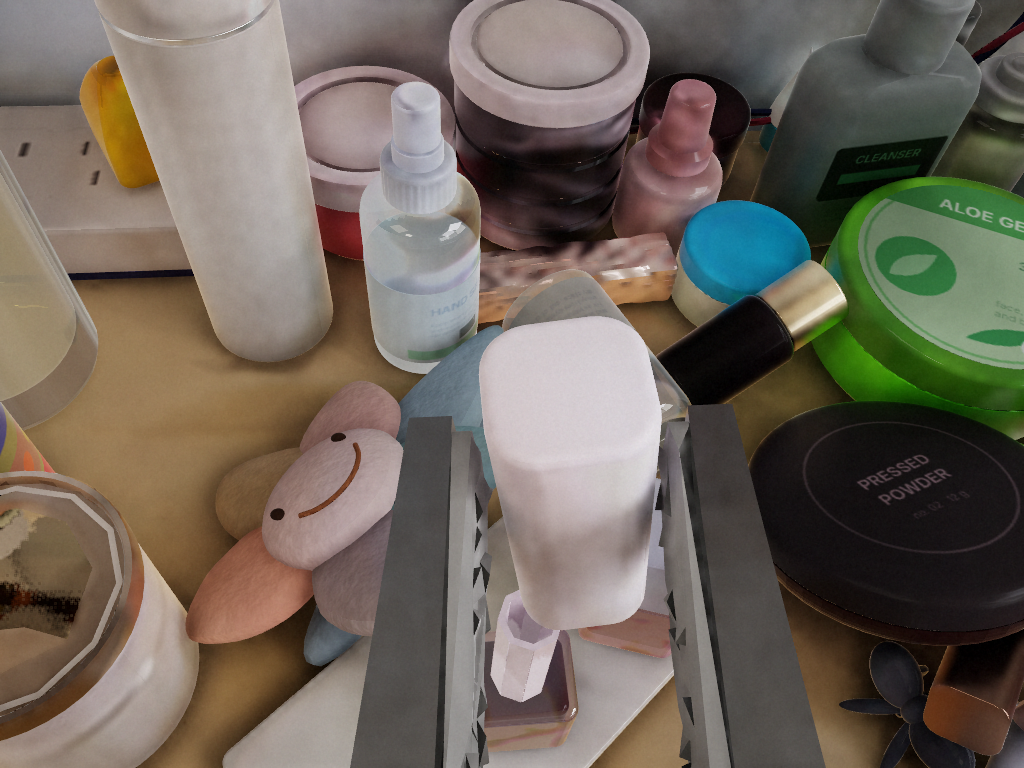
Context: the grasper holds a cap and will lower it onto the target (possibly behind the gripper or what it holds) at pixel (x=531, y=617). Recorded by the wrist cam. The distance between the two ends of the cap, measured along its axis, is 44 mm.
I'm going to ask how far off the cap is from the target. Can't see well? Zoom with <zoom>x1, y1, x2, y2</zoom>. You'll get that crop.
<zoom>250, 158, 860, 768</zoom>
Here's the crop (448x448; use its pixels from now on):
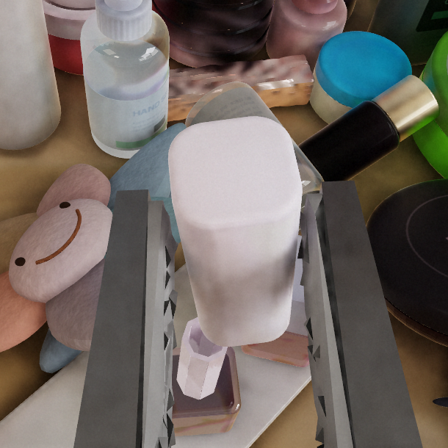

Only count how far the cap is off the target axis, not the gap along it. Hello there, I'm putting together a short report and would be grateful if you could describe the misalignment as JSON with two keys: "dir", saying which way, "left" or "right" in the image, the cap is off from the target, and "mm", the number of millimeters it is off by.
{"dir": "right", "mm": 5.8}

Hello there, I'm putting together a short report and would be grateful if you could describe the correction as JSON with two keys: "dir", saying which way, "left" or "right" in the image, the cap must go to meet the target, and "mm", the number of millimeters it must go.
{"dir": "left", "mm": 5.8}

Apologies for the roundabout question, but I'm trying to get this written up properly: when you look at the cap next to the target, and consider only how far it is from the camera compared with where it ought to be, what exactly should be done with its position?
Move it farther from the camera

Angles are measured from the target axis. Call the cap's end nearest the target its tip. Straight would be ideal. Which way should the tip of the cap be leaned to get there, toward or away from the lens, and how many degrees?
Toward the lens, 3°

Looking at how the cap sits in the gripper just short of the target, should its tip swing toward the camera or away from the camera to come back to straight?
Its tip should swing 3° toward the camera.
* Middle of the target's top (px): x=206, y=337
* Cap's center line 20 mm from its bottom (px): x=238, y=251
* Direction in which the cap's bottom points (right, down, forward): [0.09, 0.56, 0.82]
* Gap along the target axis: 73.1 mm
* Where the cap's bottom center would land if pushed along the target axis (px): x=210, y=407
